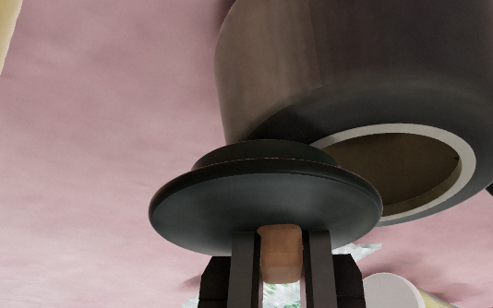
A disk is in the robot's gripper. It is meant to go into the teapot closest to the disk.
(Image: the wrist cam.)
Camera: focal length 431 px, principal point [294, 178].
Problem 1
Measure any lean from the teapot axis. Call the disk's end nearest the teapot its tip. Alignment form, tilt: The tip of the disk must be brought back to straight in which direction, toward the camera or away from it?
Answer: The tip must be brought back 2° away from the camera.

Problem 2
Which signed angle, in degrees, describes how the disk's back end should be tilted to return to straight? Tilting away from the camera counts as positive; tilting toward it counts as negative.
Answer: -2°

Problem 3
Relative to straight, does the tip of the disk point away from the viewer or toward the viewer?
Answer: toward

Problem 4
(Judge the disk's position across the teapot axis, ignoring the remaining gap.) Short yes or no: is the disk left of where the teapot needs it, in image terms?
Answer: Yes

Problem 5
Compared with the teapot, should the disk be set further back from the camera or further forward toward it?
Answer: Further back

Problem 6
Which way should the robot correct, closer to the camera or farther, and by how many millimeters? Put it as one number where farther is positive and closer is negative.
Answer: +11.1 mm

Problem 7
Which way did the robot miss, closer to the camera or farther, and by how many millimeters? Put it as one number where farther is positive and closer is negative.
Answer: -11.1 mm
